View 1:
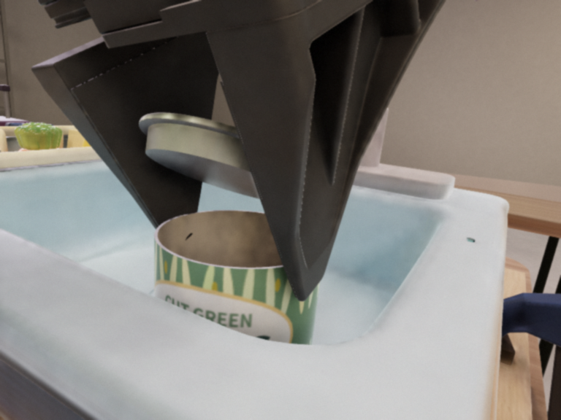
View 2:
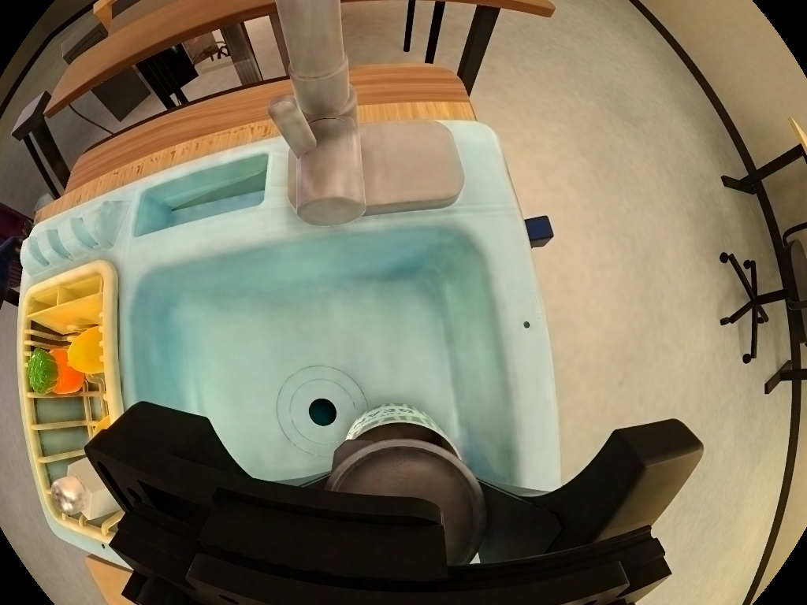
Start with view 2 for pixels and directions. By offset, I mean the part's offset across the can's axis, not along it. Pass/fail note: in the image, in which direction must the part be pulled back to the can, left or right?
Right
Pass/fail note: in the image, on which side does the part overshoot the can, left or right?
Left
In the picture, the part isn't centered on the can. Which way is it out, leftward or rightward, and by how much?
Leftward, 1.3 mm
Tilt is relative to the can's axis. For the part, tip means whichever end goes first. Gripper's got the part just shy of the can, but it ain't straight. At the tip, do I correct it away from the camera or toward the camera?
Toward
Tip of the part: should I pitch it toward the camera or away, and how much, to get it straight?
Toward, 25°
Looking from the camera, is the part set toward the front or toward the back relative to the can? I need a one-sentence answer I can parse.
It is set toward the back.
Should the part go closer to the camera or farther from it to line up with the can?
Closer
